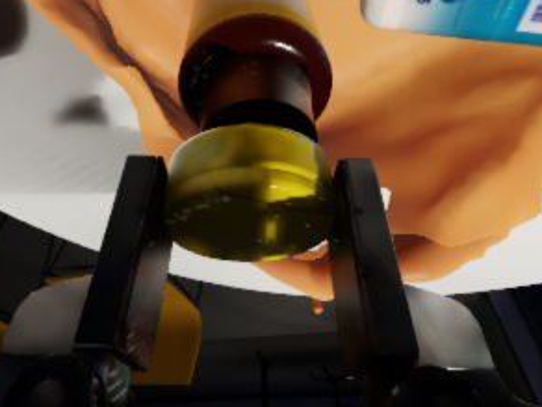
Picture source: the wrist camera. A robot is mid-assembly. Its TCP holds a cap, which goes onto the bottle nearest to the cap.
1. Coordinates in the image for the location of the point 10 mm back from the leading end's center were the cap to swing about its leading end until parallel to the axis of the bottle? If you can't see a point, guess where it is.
[249, 209]

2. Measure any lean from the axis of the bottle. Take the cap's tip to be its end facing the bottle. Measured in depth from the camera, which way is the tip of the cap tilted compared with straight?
Toward the camera

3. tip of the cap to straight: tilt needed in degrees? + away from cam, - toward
+7°

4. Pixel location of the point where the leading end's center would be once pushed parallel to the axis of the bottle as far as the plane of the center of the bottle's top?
[247, 143]

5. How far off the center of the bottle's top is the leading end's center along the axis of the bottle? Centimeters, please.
1.2 cm

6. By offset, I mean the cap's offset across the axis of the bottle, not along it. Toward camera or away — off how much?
1 mm toward the camera.

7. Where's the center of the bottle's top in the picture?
[258, 146]

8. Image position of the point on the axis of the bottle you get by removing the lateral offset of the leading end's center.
[260, 180]

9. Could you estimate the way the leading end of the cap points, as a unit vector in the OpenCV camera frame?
[-0.01, -0.80, 0.60]

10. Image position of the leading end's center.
[248, 176]

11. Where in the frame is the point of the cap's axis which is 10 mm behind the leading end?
[249, 212]
